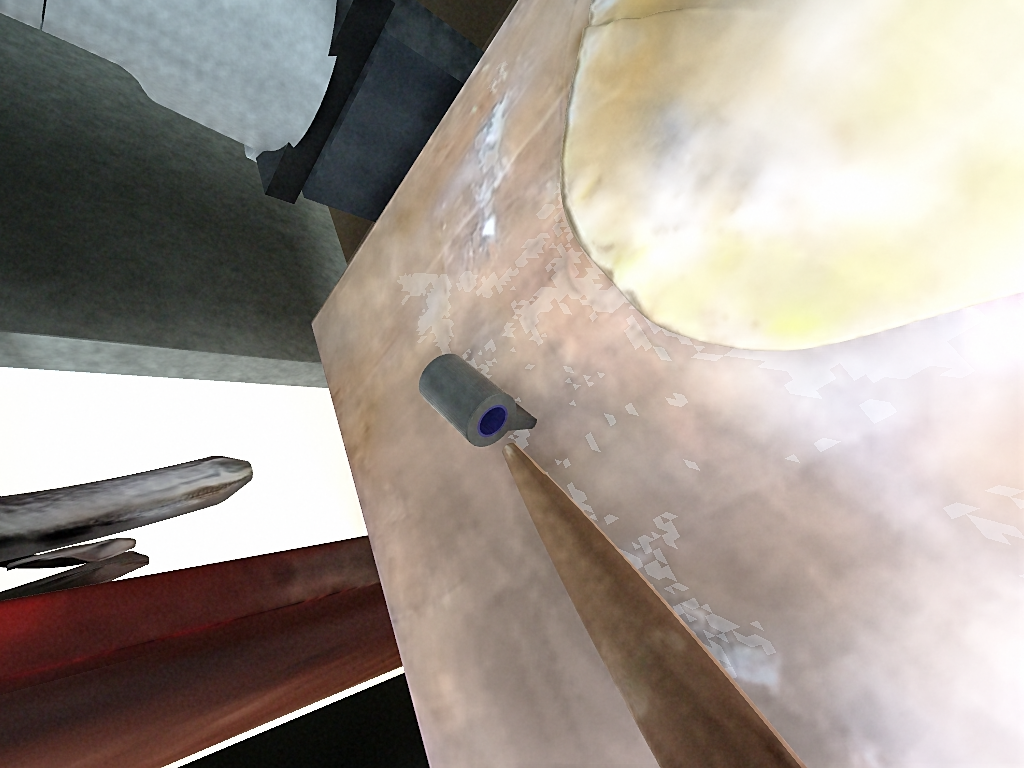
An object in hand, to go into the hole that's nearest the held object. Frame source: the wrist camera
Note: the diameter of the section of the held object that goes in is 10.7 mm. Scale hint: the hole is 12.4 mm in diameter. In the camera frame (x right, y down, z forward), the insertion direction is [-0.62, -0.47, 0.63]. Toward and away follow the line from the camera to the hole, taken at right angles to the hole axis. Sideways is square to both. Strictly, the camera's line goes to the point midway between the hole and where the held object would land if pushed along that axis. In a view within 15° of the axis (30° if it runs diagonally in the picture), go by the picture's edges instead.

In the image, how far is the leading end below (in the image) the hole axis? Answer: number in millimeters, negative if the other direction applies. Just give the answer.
3.5
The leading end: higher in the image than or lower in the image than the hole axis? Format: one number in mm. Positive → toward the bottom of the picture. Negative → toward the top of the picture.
3.5
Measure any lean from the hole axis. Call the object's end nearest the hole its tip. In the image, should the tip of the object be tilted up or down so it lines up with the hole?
down
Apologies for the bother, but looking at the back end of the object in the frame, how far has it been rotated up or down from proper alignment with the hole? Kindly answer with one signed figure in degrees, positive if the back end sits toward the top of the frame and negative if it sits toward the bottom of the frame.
-10.7°
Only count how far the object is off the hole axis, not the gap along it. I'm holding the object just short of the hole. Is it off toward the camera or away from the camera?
It's off away from the camera.
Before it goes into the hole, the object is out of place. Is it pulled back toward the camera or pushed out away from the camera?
Pushed out
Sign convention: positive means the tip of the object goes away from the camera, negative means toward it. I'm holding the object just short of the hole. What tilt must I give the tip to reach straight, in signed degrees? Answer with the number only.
-5.1
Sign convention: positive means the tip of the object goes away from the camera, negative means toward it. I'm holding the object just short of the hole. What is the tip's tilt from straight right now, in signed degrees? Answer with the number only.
5.1
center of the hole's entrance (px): [492, 421]
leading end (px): [508, 447]
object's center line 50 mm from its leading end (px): [581, 552]
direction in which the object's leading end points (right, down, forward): [-0.45, -0.55, 0.70]
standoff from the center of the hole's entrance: 12.1 mm
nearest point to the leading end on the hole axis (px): [512, 437]
